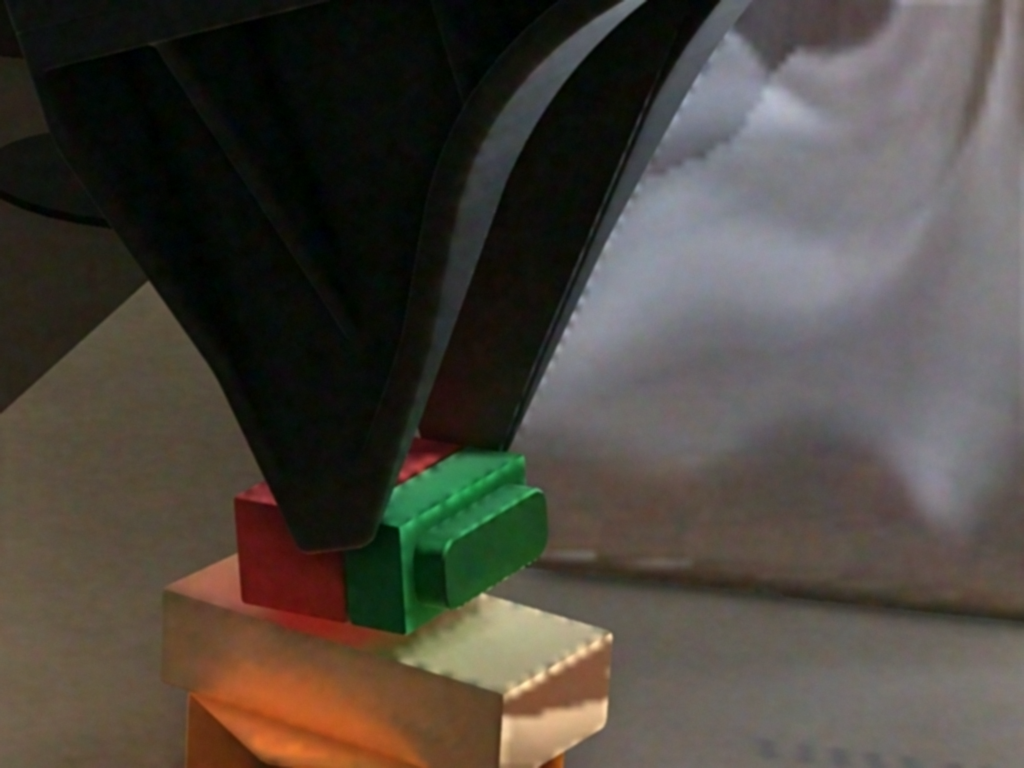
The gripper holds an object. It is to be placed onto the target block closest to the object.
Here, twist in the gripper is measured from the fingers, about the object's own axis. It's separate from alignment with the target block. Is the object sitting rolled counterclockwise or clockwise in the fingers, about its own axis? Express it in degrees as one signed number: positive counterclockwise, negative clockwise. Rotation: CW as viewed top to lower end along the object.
0
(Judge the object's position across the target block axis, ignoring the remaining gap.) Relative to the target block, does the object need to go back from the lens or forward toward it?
Back from the lens, 1 mm.
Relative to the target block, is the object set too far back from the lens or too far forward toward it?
Too far forward toward the lens, 1 mm.
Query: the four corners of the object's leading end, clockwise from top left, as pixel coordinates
[239, 604], [369, 530], [531, 559], [406, 638]
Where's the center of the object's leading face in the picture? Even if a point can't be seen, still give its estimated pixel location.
[387, 582]
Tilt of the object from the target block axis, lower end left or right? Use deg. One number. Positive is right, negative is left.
6
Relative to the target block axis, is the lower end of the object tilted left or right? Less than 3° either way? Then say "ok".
Right
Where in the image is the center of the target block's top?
[386, 607]
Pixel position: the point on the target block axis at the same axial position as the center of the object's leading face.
[387, 579]
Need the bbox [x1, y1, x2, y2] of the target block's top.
[157, 529, 617, 693]
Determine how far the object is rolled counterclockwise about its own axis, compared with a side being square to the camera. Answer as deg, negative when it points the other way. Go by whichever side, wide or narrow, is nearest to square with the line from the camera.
-36
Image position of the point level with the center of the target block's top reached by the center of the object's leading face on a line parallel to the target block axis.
[385, 610]
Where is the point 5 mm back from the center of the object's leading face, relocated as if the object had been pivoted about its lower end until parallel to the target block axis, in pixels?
[388, 548]
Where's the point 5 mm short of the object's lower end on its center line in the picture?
[384, 548]
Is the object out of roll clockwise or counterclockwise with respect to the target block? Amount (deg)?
0°
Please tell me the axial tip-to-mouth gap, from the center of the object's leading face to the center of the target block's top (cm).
0.4
